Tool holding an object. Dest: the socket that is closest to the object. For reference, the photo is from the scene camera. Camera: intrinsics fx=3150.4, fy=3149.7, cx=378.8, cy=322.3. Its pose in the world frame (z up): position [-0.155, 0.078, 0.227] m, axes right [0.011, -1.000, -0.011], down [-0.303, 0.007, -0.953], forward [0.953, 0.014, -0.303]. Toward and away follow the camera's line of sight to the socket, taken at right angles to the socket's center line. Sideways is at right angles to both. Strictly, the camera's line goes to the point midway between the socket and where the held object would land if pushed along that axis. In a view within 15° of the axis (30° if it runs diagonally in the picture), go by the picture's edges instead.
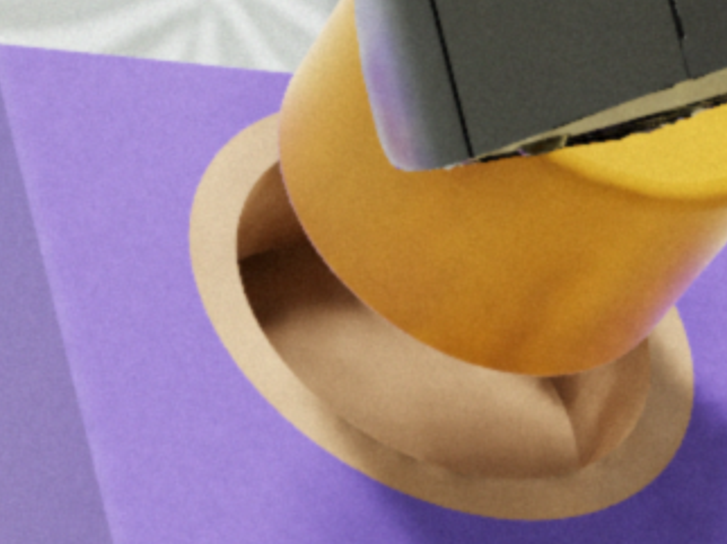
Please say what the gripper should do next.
Swing the object's tail end 4° left and 4° away from the camera, pivoting on its leading end. Move the object 4 mm right and 2 mm towards the camera. Then guide it straight in.

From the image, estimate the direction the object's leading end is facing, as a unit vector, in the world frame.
[0.51, 0.42, -0.75]

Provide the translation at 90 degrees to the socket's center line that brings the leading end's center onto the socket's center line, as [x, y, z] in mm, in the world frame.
[-2.6, -2.2, -2.5]

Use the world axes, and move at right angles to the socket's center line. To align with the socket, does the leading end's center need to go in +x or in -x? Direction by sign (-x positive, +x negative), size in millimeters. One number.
3

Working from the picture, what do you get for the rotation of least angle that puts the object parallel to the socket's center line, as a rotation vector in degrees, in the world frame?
[-3, 5, 1]

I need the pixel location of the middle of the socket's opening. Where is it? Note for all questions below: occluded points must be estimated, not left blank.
(447, 300)

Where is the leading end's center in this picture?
(474, 199)

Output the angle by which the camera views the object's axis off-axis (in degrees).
47°

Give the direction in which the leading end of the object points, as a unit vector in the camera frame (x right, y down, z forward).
[-0.41, 0.56, 0.72]

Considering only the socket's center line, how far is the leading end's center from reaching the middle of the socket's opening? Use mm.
14 mm

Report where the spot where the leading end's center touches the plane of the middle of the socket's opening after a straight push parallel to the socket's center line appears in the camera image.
(429, 275)
